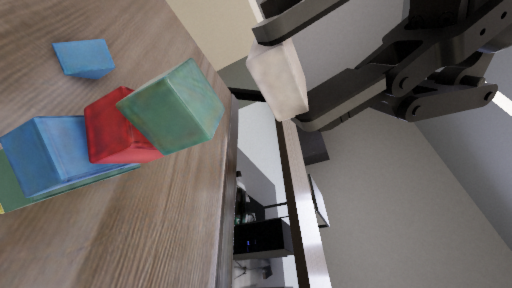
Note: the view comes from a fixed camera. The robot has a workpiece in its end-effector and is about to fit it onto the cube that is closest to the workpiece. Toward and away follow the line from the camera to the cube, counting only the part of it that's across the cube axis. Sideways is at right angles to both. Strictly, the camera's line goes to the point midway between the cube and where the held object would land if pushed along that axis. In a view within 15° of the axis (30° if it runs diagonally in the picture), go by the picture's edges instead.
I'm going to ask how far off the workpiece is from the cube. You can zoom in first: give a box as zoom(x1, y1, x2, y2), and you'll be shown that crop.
zoom(150, 0, 370, 220)
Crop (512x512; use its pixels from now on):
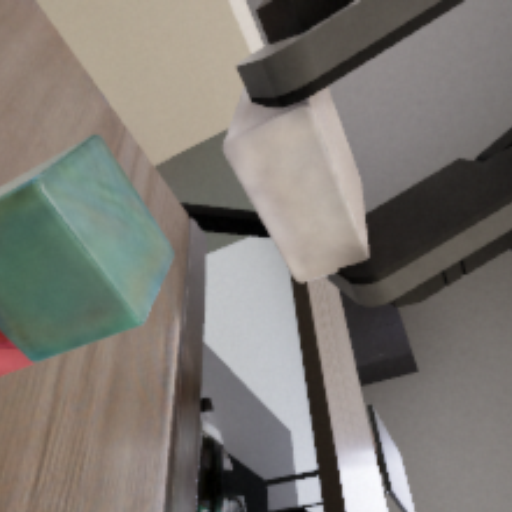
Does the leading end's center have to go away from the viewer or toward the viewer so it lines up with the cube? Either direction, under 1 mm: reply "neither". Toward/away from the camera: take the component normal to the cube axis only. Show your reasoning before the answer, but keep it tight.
Leading end at [269, 183], cube at [122, 224]
Gap along the axis ≈ 28.0 mm
Pushed straight on, it lands at [152, 236]
Its miss has a component of 21.5 px away from the viewer
Scale that way ≈ 2.23 px/mm
Offset = 21.5 / 2.23 = 9.6 mm
Answer: toward
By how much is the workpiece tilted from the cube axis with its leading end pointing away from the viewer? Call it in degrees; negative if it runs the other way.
6
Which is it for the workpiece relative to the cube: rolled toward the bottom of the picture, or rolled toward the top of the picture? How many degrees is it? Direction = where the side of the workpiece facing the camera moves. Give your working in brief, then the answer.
Across its leading end, its midline runs from [231, 108] to [300, 243]
Matched to the cube, that would run from [233, 104] to [299, 249]
So it's rolled about 8° toward the bottom of the picture
Answer: down, 8°
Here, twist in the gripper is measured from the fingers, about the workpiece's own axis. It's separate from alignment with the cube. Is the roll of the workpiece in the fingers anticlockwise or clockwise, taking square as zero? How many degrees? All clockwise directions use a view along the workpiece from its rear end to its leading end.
anticlockwise, 8°
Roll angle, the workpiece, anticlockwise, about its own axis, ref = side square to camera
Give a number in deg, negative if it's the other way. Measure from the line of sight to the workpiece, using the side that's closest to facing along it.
25
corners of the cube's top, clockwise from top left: [32, 178], [101, 129], [178, 253], [145, 328]
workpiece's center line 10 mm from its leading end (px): [317, 163]
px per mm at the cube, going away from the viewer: 2.5
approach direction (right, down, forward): [-0.90, 0.29, 0.33]
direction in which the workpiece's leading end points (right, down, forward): [-0.88, 0.24, 0.42]
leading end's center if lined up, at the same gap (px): [251, 164]
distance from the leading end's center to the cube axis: 10.6 mm
